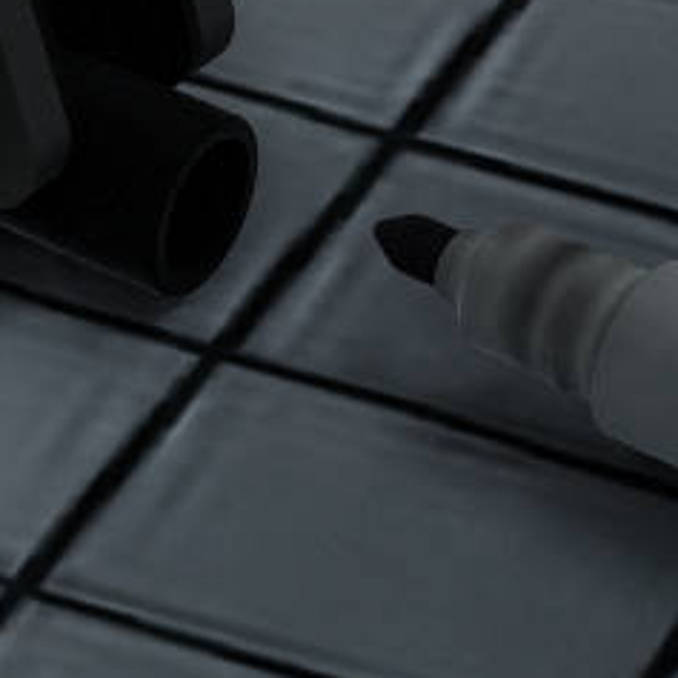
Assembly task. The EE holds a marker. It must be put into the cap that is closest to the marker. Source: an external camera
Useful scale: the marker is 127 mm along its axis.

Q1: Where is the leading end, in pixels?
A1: (376, 227)
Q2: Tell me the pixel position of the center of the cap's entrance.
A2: (207, 208)
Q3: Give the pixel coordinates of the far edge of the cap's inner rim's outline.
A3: (236, 220)
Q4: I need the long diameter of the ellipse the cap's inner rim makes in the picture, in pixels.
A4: 150
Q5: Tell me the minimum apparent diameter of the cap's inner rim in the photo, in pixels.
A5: 63
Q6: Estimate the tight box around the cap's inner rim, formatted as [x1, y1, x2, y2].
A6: [165, 137, 248, 279]
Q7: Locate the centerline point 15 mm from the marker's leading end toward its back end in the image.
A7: (530, 296)
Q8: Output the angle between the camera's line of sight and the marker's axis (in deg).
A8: 62
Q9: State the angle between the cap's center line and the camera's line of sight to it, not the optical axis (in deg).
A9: 65
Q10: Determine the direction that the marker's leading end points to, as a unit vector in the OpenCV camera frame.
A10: [-0.77, -0.40, 0.50]
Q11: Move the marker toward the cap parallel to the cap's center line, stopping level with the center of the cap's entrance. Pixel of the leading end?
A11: (235, 169)
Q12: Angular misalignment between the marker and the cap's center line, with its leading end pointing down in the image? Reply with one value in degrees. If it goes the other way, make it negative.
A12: -1
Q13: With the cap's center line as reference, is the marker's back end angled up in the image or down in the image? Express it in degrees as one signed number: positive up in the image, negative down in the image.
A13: -1
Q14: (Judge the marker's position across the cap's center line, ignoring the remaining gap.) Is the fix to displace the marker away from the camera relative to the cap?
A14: No
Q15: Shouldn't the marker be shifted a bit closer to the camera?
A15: Yes
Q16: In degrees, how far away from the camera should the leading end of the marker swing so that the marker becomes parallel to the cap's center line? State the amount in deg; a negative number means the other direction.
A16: -4
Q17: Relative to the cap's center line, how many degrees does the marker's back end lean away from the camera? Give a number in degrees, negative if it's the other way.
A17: -4
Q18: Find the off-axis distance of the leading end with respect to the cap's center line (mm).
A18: 4
